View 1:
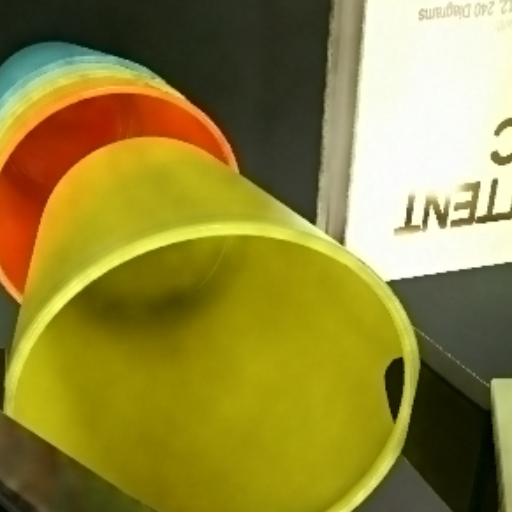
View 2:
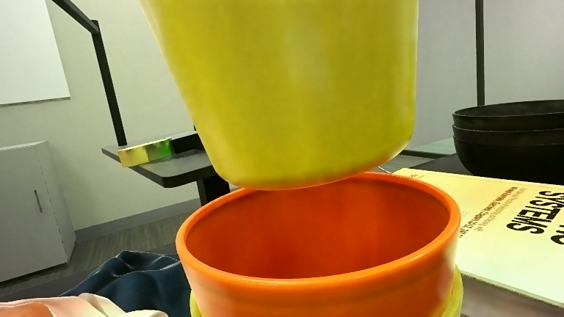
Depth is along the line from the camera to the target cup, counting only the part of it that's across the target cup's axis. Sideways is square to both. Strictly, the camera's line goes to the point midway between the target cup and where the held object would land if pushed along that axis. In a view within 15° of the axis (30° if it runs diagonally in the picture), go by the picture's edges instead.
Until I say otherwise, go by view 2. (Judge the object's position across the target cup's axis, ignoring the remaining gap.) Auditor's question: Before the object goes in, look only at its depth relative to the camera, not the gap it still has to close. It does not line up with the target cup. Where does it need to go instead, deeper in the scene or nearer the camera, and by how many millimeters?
Nearer the camera, 4 mm
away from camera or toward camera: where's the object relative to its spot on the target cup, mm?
away from camera, 4 mm
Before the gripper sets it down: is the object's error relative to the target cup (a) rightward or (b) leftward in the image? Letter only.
a
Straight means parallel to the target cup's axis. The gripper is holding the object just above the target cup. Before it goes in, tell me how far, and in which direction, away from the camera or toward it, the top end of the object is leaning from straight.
4 degrees, toward the camera
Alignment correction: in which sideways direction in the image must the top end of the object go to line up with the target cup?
Right
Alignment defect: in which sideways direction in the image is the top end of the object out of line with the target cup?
Left
